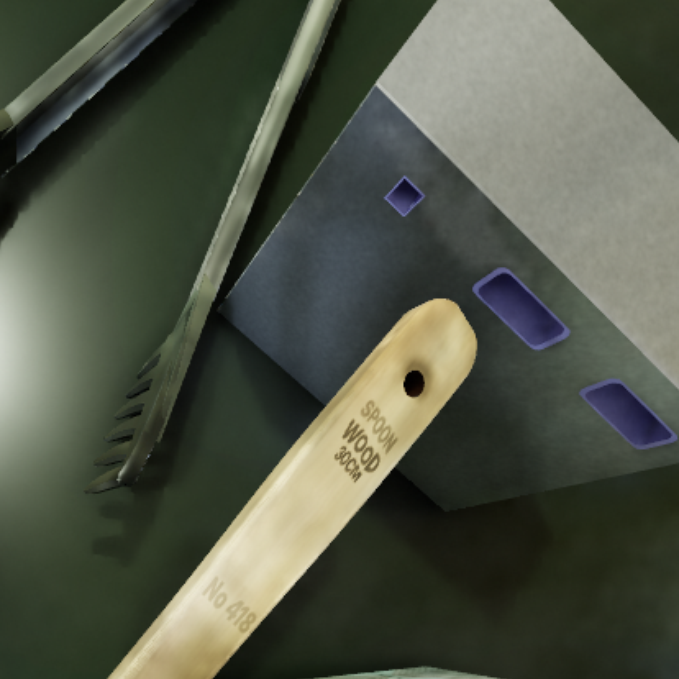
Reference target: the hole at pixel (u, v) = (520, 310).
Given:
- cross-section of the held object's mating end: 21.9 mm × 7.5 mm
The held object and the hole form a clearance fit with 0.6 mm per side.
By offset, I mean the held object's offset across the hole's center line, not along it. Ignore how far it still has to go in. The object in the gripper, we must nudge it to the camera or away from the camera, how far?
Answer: Away from the camera, 11.9 mm.
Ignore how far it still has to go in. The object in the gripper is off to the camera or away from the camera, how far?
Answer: To the camera, 11.9 mm.
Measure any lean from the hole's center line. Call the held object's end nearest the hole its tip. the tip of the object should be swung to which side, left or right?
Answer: left
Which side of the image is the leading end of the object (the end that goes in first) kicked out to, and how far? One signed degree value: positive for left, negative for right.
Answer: -3°
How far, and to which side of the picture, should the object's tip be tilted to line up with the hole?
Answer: 3° to the left
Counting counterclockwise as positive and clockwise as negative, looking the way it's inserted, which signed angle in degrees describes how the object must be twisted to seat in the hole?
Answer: 11°
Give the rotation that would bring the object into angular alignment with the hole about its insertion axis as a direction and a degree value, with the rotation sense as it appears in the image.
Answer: anticlockwise 11 deg
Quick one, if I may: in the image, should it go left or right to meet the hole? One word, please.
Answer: right
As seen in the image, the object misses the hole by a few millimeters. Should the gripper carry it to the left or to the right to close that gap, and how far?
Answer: To the right, 11.3 mm
